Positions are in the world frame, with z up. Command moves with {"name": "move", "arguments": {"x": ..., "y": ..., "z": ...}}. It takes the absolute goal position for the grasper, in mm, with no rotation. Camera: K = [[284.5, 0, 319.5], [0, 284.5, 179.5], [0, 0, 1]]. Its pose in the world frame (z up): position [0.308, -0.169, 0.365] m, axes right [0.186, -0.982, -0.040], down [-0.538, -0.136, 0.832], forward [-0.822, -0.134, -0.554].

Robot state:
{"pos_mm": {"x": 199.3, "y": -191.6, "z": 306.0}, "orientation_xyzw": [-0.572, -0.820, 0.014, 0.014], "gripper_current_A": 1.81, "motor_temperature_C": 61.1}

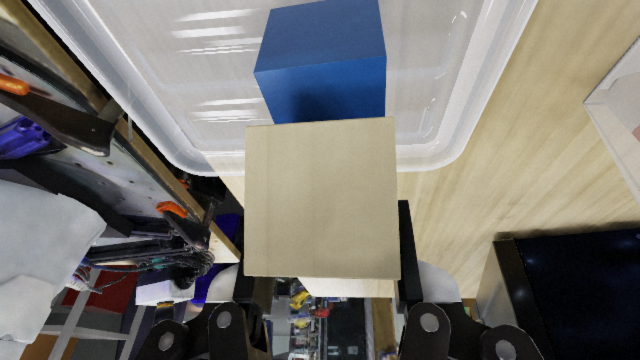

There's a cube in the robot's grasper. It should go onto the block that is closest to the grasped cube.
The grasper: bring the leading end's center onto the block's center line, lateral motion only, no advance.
{"name": "move", "arguments": {"x": 197.8, "y": -191.3, "z": 306.0}}
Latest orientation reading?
[-0.572, -0.820, 0.014, 0.014]
